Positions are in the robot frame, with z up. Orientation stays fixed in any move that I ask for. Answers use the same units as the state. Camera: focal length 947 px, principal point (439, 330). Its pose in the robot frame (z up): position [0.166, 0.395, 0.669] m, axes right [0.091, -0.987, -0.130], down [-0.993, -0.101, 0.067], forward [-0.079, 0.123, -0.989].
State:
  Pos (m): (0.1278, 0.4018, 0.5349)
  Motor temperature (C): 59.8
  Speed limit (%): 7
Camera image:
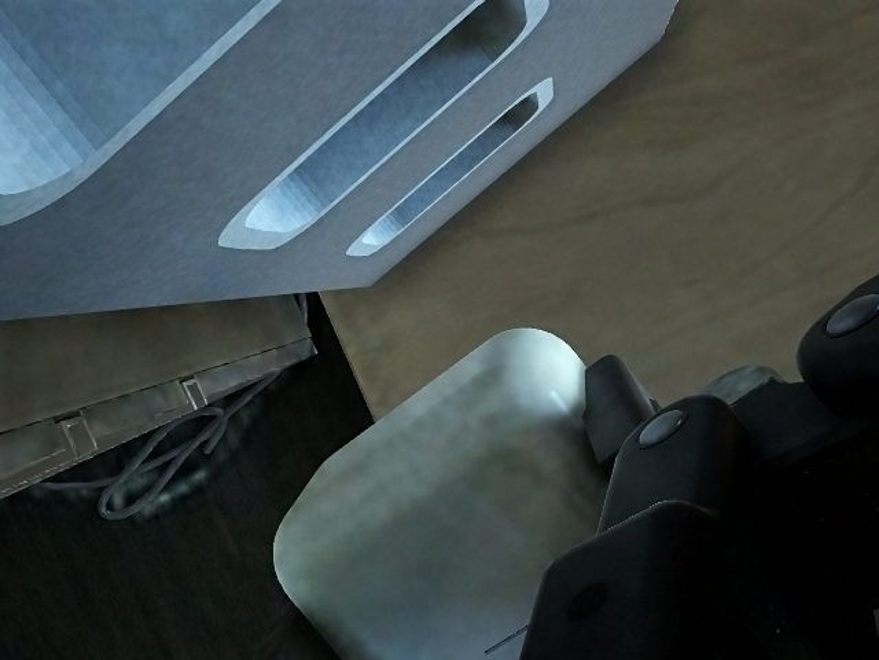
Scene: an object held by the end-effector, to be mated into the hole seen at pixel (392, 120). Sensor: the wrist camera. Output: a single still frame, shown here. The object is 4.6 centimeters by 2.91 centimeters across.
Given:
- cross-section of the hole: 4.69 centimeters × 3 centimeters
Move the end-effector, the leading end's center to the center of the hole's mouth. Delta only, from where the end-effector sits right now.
(0.0398, 0.0054, -0.0080)
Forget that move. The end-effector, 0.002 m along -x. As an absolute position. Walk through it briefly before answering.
Now at (0.1278, 0.4018, 0.5349)
Move by (-0.0020, 0.0000, 0.0000)
x: 0.1278 - 0.0020 = 0.1258
y: 0.4018 + 0.0000 = 0.4018
z: 0.5349 + 0.0000 = 0.5349
So: (0.1258, 0.4018, 0.5349)
